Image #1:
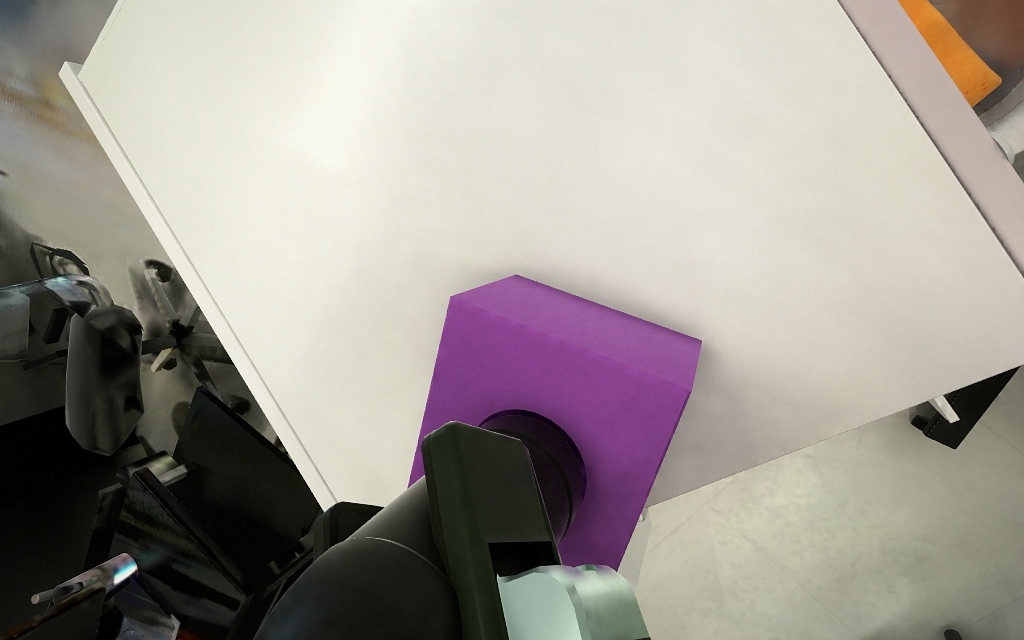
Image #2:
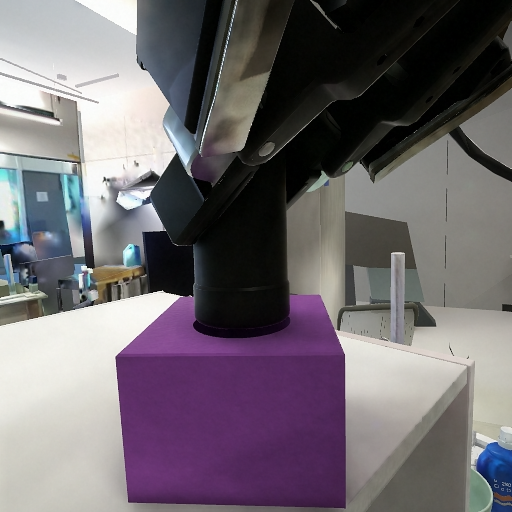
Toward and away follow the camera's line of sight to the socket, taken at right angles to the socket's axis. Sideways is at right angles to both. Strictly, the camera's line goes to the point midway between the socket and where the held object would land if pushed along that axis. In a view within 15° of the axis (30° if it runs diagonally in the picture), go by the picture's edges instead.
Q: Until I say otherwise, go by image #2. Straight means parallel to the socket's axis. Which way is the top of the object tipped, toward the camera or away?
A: away
